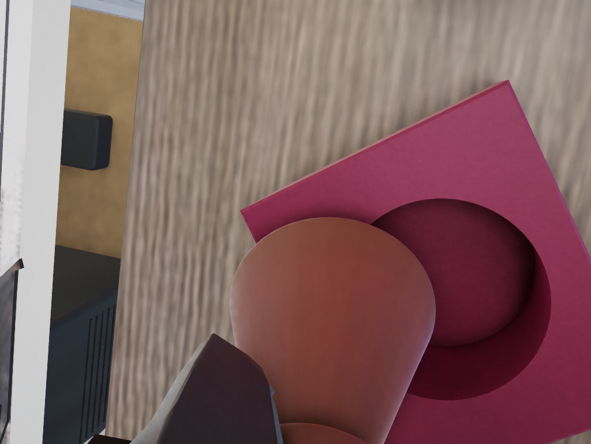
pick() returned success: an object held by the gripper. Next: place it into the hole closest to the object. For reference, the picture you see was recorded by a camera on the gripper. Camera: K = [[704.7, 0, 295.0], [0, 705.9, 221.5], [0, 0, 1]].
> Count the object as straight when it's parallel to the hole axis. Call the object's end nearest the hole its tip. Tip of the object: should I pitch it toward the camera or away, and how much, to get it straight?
Away, 12.4°

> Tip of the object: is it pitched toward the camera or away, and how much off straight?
Toward, 12.4°

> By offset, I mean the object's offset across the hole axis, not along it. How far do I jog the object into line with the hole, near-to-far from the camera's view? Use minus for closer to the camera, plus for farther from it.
-6.2 mm

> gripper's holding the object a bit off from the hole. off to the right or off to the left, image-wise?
to the left

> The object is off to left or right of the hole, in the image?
Left

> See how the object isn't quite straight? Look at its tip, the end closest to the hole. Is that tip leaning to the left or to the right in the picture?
Left

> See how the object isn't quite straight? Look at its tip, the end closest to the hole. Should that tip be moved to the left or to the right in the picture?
Right

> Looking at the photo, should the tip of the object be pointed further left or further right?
It should be pointed further right.
